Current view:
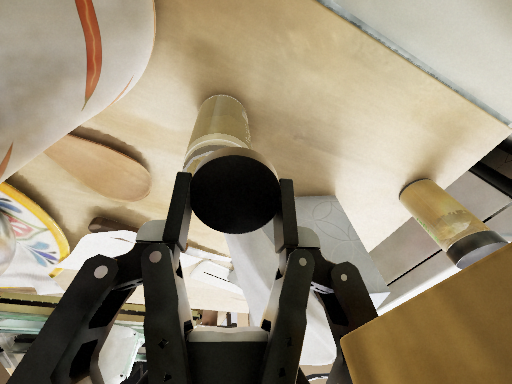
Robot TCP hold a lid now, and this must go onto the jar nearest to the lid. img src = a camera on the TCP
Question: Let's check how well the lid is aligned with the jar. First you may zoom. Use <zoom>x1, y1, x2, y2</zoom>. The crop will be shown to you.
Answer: <zoom>110, 110, 320, 320</zoom>
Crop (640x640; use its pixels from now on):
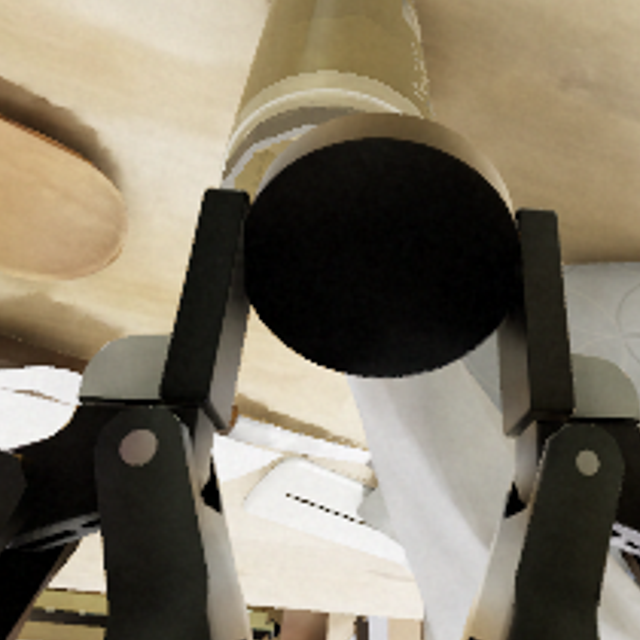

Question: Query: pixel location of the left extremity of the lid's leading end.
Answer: [251, 228]

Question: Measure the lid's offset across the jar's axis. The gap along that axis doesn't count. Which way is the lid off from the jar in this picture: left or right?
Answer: right

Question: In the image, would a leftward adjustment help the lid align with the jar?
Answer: Yes

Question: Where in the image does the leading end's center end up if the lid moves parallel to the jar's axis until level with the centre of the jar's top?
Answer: [384, 217]

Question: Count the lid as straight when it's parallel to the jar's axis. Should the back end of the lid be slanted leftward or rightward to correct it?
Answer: It should be slanted rightward.

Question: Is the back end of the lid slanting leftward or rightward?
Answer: It slants leftward.

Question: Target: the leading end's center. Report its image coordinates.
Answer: [384, 236]

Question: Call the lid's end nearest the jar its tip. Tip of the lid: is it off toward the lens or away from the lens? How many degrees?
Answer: Away from the lens, 10°

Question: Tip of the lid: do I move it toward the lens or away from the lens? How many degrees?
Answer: Toward the lens, 10°

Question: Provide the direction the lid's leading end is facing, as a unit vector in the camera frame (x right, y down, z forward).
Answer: [-0.04, -0.49, 0.87]

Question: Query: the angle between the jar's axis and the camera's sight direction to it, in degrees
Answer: 37

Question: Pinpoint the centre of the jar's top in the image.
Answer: [331, 222]

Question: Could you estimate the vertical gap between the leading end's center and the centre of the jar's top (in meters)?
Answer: 0.0063

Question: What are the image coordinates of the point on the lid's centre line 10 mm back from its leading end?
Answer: [382, 262]

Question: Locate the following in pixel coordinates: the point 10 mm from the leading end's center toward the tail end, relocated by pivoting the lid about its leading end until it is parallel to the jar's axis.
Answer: [385, 270]
